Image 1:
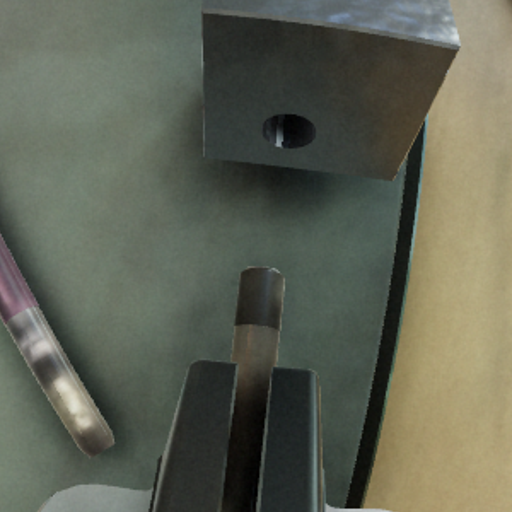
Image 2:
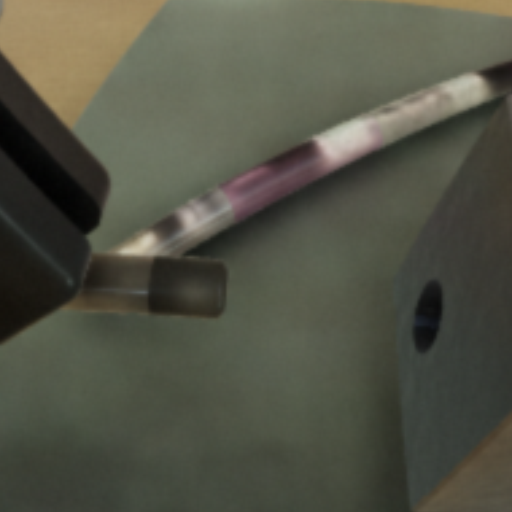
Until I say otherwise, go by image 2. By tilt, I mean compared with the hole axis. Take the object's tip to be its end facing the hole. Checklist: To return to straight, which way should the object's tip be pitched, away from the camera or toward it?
The tip should be pitched 5° away from the camera.
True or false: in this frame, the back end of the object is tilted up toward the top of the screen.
False
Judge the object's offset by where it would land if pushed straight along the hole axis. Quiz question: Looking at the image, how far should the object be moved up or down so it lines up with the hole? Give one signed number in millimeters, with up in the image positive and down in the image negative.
+0.9 mm
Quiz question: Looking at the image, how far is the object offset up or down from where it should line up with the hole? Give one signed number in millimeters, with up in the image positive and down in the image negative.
-0.9 mm
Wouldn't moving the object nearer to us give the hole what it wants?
Yes
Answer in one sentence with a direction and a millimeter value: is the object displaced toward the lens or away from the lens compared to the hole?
It is displaced 4.9 mm away from the lens.
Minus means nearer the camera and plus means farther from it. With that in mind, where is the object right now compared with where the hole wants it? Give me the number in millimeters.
+4.9 mm
